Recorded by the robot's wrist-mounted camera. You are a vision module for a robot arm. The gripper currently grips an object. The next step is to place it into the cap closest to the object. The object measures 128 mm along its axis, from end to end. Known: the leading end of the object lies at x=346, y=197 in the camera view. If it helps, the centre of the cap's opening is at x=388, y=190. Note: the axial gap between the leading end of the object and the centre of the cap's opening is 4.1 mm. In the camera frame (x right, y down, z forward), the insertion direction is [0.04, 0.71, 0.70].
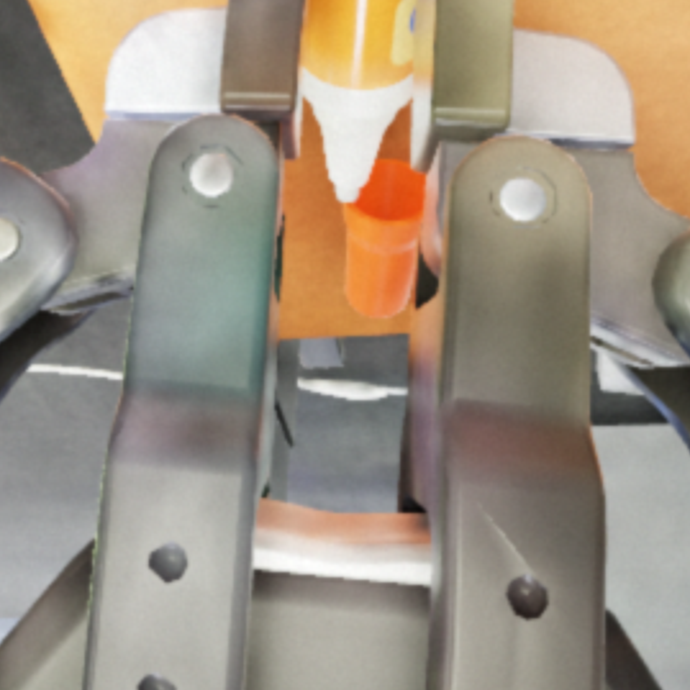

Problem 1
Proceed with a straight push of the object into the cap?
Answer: Not yet. Shift the object 6.4 mm to the right and 6.0 mm further from the camera. Then guide it straight in.
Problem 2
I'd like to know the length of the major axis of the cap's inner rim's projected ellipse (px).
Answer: 80 px
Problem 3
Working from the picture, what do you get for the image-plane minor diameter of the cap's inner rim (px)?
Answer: 57 px
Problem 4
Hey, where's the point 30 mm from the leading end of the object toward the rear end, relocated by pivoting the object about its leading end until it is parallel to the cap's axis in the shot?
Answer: x=357, y=42
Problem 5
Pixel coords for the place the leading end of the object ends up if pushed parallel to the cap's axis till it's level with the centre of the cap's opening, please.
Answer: x=345, y=214
